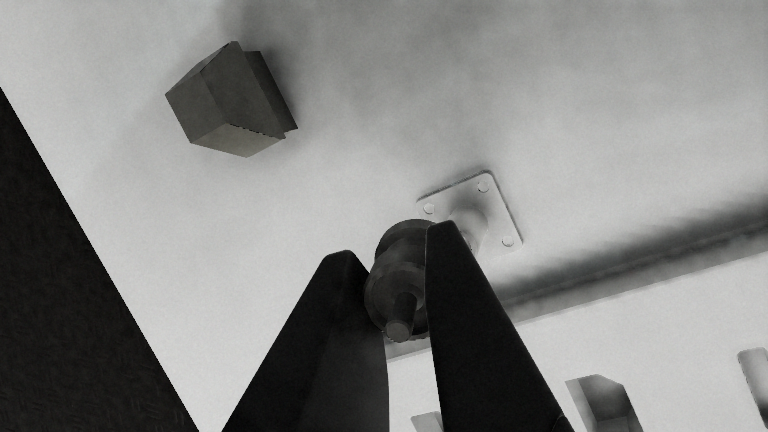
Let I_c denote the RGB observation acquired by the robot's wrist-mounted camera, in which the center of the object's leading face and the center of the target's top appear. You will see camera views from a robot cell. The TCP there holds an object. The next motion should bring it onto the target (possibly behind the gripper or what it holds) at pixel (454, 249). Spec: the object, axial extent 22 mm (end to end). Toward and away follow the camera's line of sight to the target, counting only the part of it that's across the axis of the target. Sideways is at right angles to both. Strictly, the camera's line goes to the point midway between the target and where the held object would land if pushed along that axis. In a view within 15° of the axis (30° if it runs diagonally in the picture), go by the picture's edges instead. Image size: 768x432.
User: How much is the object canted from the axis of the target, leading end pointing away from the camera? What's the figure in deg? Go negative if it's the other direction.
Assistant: -1.3
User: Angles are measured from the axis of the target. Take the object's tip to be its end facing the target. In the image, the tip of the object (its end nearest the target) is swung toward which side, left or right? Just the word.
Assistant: left
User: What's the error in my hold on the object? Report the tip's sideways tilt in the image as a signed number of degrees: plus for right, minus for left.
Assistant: -8.8°
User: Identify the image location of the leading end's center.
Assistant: (419, 256)
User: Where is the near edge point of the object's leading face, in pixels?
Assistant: (439, 223)
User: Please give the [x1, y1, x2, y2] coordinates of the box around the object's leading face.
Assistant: [377, 217, 461, 293]
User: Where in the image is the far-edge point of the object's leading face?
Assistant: (400, 288)
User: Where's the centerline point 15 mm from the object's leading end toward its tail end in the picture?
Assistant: (406, 303)
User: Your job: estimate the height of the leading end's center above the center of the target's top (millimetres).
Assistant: 7.3 mm
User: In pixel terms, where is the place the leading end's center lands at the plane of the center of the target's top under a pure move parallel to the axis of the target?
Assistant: (429, 242)
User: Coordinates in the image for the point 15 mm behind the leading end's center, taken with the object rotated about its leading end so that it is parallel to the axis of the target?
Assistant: (393, 293)
